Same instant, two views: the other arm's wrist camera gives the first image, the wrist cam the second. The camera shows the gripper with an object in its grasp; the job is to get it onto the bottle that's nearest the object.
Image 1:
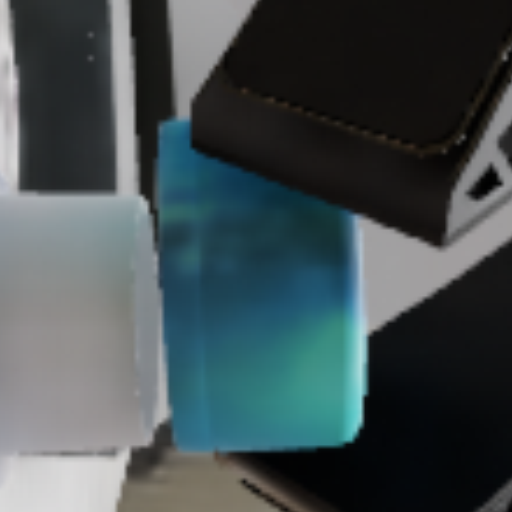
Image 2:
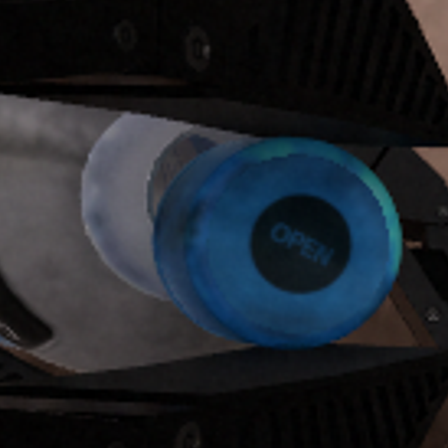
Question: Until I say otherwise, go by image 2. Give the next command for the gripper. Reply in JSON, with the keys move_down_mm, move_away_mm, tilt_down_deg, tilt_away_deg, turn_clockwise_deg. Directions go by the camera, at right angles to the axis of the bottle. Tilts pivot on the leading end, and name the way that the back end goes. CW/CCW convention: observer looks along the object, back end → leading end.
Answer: {"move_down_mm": -6.3, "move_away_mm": -3.5, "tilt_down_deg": -1, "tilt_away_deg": 1, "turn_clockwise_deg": 0}
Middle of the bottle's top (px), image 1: x=148, y=320
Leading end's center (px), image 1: x=174, y=286
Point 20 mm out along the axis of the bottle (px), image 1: x=347, y=316
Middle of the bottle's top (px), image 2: x=230, y=198
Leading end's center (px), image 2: x=262, y=240
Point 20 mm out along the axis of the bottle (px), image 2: x=276, y=197
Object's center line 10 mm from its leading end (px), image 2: x=285, y=242
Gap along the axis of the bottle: 0.0033 m
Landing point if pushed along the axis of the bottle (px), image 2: x=255, y=240
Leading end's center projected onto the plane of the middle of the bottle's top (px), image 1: x=140, y=287
